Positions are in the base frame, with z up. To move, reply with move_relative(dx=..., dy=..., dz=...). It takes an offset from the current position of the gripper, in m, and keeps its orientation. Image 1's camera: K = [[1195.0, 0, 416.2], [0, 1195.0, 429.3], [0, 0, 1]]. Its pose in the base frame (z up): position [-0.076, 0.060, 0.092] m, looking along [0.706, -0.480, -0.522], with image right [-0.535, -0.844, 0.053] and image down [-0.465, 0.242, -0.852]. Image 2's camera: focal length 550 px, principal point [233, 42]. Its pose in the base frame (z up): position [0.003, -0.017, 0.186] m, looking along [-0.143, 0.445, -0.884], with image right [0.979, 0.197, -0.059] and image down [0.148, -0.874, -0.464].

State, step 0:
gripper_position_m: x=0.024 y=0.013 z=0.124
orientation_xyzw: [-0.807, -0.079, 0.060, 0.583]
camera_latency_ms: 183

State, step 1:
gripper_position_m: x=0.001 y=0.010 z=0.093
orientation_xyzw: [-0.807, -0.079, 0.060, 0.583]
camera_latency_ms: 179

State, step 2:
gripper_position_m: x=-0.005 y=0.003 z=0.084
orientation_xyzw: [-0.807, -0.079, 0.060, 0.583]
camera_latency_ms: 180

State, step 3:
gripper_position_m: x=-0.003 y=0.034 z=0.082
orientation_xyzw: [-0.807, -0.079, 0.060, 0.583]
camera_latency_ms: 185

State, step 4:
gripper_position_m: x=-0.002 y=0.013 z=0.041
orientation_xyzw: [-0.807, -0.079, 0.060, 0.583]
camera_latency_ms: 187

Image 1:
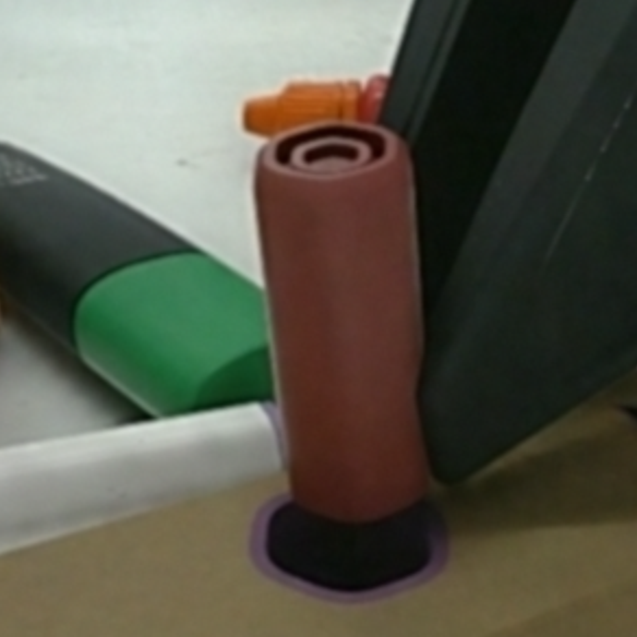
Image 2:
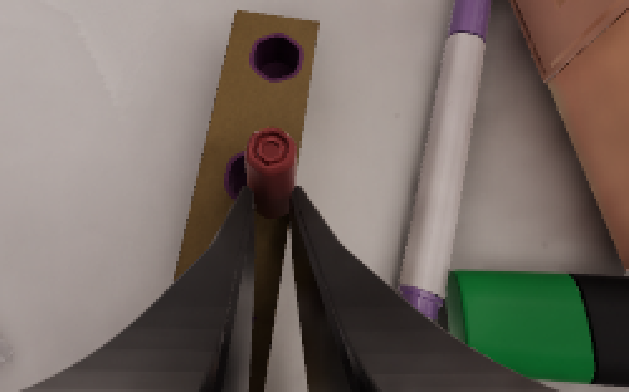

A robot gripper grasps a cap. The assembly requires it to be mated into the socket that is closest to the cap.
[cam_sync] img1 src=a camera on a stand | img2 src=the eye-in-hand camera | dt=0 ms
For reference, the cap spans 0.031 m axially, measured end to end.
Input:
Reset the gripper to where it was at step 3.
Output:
move_relative(dx=-0.001, dy=0.021, dz=0.041)

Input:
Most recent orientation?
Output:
[-0.807, -0.079, 0.060, 0.583]

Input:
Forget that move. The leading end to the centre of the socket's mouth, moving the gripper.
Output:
move_relative(dx=-0.006, dy=0.004, dz=-0.001)
